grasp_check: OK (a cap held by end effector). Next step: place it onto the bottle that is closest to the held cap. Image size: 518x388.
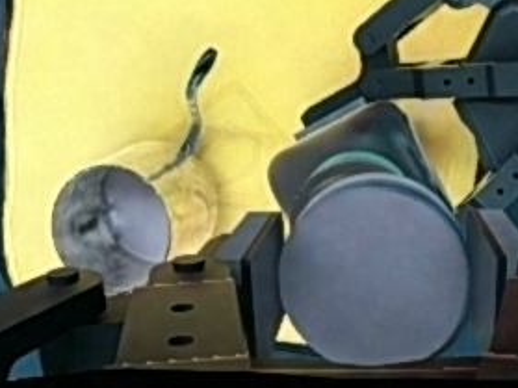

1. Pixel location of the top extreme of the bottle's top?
x=349, y=181
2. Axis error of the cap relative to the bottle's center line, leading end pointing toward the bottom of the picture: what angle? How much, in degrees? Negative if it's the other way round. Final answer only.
2
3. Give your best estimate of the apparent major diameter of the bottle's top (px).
120
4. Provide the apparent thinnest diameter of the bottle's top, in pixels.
116
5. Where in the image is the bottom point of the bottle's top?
x=351, y=299
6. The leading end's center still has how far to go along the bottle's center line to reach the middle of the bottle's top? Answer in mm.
Can't tell exactly when looking along the axis: about 15 to 35 mm. A look from the side would settle it.
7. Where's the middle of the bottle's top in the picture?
x=350, y=241
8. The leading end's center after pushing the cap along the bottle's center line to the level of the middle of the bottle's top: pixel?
x=378, y=234
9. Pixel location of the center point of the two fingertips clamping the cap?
x=375, y=265
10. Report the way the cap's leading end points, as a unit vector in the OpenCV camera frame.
[0.00, -0.18, 0.98]
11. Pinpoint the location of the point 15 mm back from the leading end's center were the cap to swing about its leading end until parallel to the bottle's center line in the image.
x=374, y=277
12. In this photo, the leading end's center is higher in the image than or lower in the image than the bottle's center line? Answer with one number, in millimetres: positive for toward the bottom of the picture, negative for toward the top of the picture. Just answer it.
-1.8
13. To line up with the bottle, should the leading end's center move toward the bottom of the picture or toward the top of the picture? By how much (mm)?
1.8 mm down
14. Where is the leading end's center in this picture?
x=376, y=260
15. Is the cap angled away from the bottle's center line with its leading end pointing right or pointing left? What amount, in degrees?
1 degree left
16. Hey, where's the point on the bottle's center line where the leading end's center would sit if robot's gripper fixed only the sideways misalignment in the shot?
x=343, y=267
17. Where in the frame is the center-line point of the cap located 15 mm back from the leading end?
x=375, y=275
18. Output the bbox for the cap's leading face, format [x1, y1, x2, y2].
[288, 172, 464, 343]
